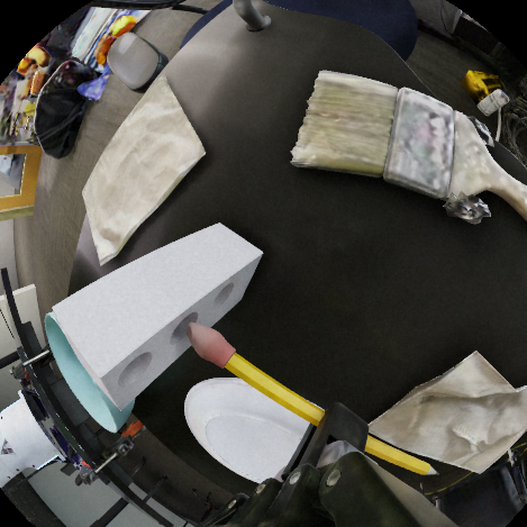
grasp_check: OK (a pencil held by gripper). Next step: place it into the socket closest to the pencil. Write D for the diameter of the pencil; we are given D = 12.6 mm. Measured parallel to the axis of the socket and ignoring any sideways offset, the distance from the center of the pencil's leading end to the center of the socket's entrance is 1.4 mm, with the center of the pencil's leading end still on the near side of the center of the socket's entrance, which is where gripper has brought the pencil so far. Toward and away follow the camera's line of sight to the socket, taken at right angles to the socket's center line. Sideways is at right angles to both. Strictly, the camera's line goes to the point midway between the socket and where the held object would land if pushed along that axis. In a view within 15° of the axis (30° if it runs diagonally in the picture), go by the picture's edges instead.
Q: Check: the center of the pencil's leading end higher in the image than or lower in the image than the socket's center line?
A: Higher
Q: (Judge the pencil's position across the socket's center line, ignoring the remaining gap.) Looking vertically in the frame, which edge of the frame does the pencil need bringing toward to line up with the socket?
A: The bottom edge
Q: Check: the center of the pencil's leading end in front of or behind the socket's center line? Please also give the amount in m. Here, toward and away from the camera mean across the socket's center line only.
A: In front, 0.0016 m
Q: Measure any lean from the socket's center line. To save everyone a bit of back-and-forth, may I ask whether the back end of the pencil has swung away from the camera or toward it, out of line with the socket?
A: Away
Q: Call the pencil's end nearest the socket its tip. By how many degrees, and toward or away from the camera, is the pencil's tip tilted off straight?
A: 3 degrees, toward the camera.
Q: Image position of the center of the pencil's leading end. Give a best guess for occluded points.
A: (188, 327)
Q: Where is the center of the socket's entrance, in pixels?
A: (184, 328)
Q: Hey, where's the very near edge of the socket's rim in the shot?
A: (178, 324)
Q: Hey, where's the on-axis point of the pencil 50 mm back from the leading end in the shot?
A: (287, 398)
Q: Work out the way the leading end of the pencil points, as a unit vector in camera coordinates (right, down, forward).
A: [-0.81, -0.57, 0.08]
